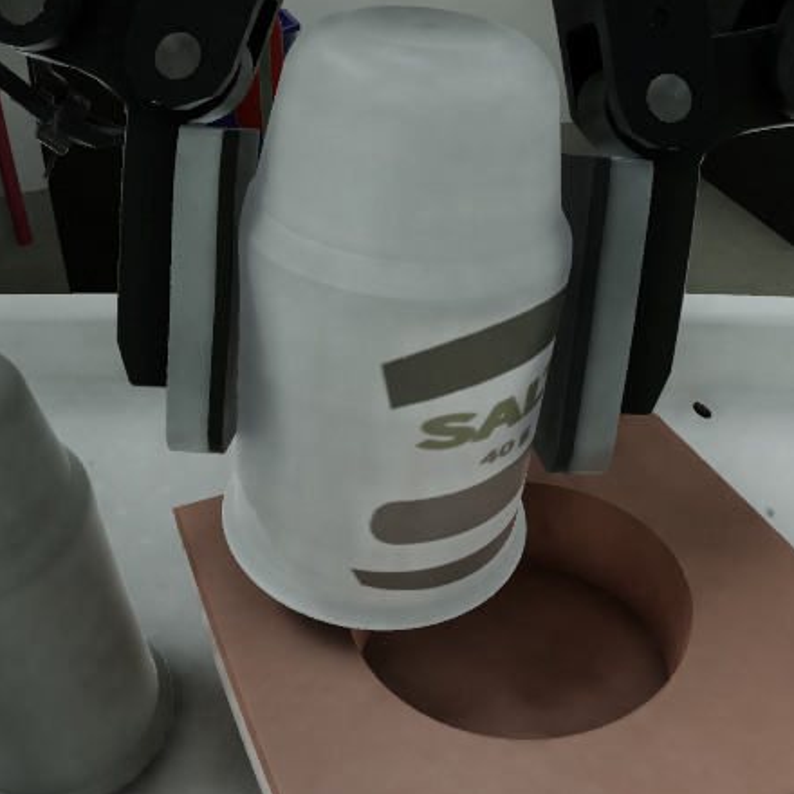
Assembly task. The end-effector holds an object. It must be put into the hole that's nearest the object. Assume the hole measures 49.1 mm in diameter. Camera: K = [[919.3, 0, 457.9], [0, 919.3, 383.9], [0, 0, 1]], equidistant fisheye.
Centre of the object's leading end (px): [374, 519]
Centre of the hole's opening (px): [521, 594]
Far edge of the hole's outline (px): [512, 481]
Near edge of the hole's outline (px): [532, 740]
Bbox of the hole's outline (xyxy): [348, 481, 691, 739]
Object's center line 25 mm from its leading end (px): [387, 383]
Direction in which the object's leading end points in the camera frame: [-0.13, 0.80, 0.58]
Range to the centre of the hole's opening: 13.1 cm
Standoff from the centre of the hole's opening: 3.8 mm
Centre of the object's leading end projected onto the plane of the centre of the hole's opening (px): [375, 538]
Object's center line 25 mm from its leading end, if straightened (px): [365, 380]
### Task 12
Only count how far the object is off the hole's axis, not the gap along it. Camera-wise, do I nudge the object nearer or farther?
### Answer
nearer
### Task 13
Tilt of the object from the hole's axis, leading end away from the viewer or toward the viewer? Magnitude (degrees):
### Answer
1 degree away
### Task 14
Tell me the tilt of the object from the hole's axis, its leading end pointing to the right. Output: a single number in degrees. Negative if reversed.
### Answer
-7
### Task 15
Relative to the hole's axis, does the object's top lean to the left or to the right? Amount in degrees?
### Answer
7 degrees right
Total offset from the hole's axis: 24.2 mm
